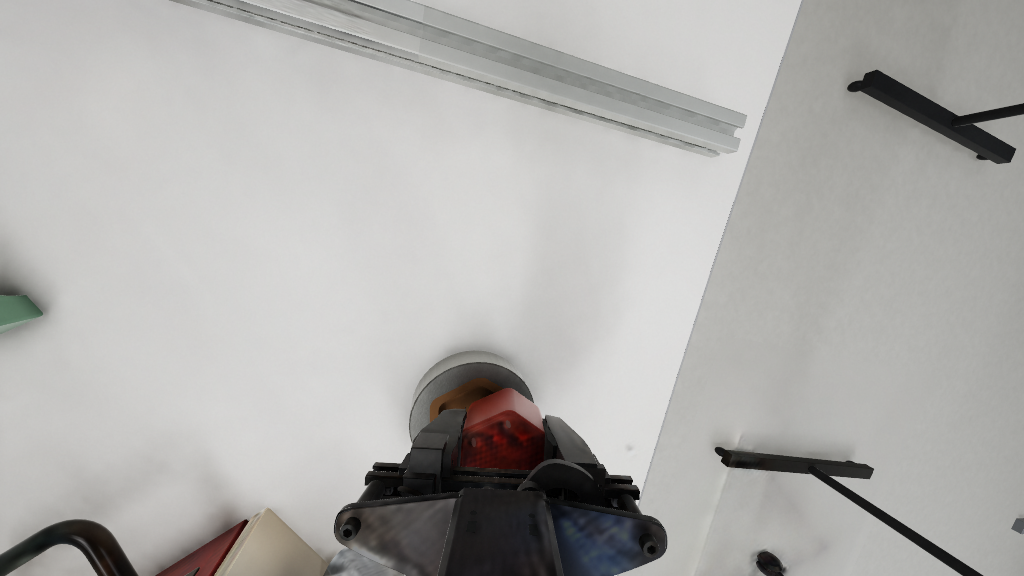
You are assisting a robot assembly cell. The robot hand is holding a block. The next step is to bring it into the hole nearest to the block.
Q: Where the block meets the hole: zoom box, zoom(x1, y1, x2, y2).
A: zoom(390, 320, 610, 540)
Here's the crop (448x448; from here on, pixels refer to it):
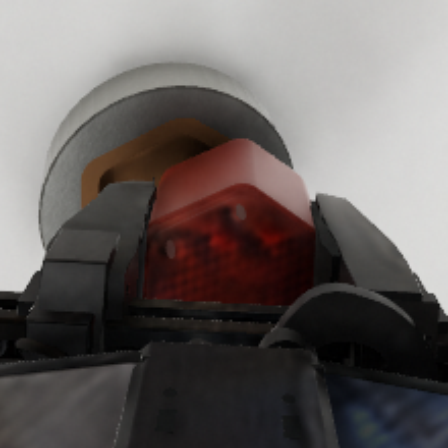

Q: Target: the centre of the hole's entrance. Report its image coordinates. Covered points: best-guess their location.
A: (172, 207)

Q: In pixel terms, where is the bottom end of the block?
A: (231, 215)

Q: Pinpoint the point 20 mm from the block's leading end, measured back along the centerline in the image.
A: (231, 246)

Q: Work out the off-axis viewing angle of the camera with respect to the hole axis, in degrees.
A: 33

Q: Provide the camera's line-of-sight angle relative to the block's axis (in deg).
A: 20

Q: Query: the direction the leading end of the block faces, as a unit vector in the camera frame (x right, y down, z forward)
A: [-0.02, 0.04, 1.00]

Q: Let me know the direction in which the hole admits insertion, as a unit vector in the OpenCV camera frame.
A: [-0.22, -0.19, 0.96]

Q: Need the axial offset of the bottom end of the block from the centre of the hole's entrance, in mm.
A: 9.8

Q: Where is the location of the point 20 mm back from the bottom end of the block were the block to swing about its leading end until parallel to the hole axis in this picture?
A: (247, 263)

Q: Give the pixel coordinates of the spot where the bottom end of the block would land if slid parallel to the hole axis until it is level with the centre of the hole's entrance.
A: (224, 195)

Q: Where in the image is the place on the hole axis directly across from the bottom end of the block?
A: (176, 228)

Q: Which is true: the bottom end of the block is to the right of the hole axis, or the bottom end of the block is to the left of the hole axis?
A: Right

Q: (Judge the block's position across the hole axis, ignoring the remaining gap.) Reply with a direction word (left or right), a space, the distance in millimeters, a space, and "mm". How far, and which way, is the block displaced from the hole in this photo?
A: right 15.1 mm

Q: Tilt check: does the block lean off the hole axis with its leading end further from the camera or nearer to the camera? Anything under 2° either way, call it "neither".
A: Further

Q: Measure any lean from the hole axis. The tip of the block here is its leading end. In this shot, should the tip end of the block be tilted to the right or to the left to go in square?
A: It should be tilted to the left.
